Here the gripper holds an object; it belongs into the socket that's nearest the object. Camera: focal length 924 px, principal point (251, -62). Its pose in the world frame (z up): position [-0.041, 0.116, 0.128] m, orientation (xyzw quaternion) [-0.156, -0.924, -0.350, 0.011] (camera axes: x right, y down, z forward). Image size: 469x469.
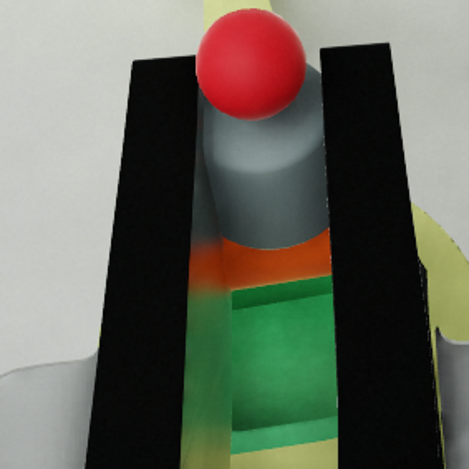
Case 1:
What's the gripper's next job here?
Swing the object's rear end 3° to the right, pivoting on its leading end. Turn it 2° anticlockwise, as seen from its rear end. Then slide it straight in.
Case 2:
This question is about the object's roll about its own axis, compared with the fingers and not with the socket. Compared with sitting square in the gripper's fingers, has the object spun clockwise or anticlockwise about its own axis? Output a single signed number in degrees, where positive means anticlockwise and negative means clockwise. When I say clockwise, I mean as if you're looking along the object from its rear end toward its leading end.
6
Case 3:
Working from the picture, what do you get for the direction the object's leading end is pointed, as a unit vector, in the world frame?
[0.16, 0.99, 0.01]
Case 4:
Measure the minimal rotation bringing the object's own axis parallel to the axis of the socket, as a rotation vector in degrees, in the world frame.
[0, 0, -3]
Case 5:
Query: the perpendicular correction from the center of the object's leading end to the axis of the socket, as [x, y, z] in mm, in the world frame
[-0.1, 0.0, 0.4]
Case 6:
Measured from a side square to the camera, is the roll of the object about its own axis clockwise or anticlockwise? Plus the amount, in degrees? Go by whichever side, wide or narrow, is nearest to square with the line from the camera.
clockwise, 3°
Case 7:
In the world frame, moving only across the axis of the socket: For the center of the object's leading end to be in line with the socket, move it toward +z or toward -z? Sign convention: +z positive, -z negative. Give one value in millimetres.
0.4
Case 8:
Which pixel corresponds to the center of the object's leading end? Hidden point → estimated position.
(282, 222)
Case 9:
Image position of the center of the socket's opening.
(293, 331)
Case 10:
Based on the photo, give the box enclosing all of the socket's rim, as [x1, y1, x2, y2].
[190, 238, 411, 439]
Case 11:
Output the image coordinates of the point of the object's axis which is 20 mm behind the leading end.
(259, 104)
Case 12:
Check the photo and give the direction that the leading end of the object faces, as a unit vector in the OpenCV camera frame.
[0.13, 0.75, 0.65]
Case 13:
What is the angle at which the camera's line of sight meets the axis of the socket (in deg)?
26°
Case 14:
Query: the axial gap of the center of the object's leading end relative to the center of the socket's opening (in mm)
23.9 mm
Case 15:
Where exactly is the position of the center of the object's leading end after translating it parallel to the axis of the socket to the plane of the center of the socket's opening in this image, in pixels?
(292, 328)
